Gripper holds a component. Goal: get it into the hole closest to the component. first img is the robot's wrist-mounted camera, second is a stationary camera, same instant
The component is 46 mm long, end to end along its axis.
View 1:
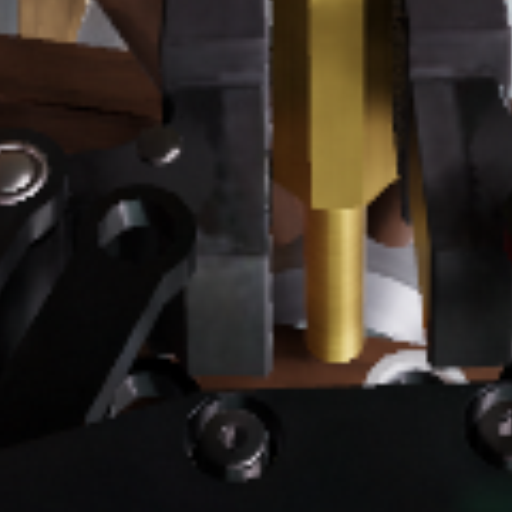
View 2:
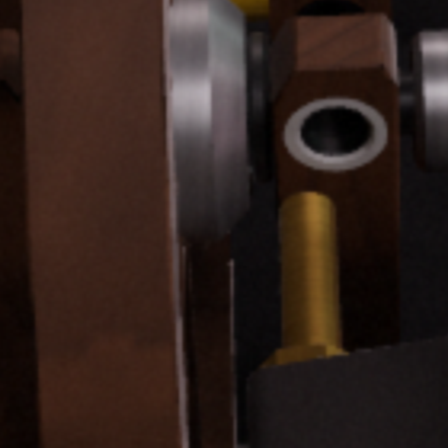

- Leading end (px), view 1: (335, 345)
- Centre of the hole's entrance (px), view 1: (417, 397)
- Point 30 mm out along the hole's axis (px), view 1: (427, 114)
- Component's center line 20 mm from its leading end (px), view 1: (334, 162)
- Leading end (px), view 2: (307, 203)
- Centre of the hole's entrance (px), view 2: (335, 134)
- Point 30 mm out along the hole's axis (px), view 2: (346, 402)
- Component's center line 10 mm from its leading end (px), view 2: (310, 289)
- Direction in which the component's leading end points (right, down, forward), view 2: [0.08, -0.74, 0.67]
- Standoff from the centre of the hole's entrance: 2 mm
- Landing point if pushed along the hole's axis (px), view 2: (306, 190)
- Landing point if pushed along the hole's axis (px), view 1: (334, 359)

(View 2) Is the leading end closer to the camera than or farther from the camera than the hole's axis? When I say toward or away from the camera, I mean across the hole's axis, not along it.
Farther

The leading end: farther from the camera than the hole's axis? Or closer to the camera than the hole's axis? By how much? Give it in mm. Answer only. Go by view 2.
7 mm farther

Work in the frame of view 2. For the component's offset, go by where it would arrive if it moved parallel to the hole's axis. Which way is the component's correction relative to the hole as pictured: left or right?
Right

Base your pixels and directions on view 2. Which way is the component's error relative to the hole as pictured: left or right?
Left

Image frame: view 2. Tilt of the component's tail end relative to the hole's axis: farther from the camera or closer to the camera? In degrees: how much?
1 degree farther

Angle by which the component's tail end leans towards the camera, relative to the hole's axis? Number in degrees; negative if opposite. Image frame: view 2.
-1

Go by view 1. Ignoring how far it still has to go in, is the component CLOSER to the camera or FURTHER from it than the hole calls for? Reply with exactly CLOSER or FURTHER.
FURTHER

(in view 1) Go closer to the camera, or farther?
Closer.
